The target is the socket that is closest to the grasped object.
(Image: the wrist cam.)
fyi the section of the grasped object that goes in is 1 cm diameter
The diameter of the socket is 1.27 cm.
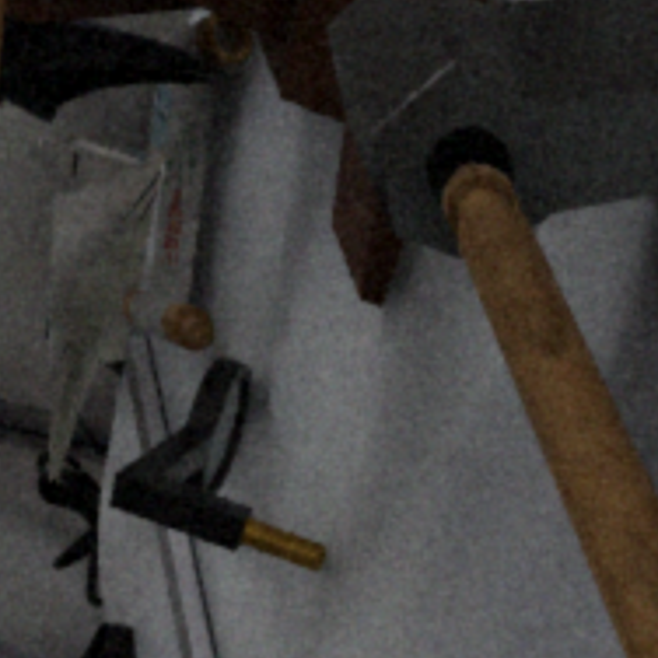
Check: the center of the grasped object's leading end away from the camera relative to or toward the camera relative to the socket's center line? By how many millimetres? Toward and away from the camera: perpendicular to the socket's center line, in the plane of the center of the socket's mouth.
toward, 3.6 mm
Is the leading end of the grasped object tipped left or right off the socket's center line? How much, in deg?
right, 1.6 degrees
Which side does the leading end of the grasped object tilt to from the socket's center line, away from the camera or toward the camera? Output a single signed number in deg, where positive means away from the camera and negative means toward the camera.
-0.1
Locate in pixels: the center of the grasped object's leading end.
(471, 183)
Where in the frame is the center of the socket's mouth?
(470, 173)
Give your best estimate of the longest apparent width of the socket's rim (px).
90 px
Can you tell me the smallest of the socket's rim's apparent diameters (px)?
86 px
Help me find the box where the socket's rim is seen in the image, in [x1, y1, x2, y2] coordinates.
[426, 126, 513, 216]
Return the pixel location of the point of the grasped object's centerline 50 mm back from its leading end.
(565, 398)
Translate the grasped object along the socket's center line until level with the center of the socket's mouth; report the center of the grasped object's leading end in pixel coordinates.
(455, 152)
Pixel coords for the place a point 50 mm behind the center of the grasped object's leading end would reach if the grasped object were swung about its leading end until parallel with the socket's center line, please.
(576, 392)
